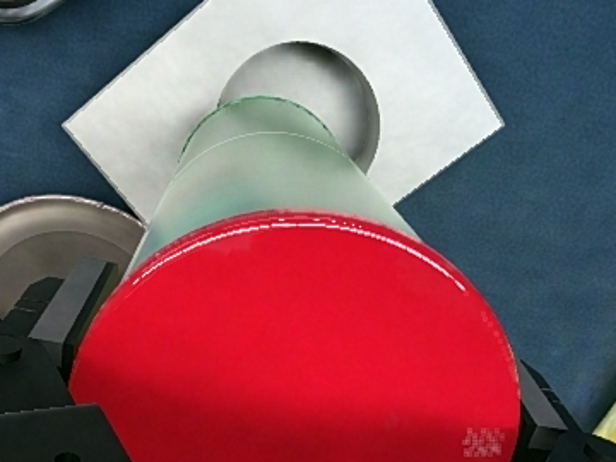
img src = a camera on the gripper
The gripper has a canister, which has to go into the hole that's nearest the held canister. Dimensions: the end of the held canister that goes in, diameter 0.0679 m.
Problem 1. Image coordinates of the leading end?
(260, 184)
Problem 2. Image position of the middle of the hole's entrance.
(296, 132)
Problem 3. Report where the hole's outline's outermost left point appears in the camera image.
(213, 132)
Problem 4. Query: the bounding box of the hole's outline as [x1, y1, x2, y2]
[213, 41, 380, 214]
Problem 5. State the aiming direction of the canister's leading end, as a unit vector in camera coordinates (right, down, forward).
[-0.01, -0.41, 0.91]
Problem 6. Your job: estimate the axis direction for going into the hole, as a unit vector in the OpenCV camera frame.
[-0.01, -0.41, 0.91]
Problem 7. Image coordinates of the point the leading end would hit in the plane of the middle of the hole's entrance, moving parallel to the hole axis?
(259, 177)
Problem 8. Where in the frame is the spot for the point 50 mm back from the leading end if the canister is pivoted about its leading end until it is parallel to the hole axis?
(264, 212)
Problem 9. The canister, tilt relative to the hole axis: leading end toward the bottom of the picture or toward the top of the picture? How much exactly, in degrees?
0.0°
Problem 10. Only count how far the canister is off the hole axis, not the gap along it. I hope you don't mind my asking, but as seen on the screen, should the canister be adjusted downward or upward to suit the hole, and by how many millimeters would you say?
Upward, 18.5 mm
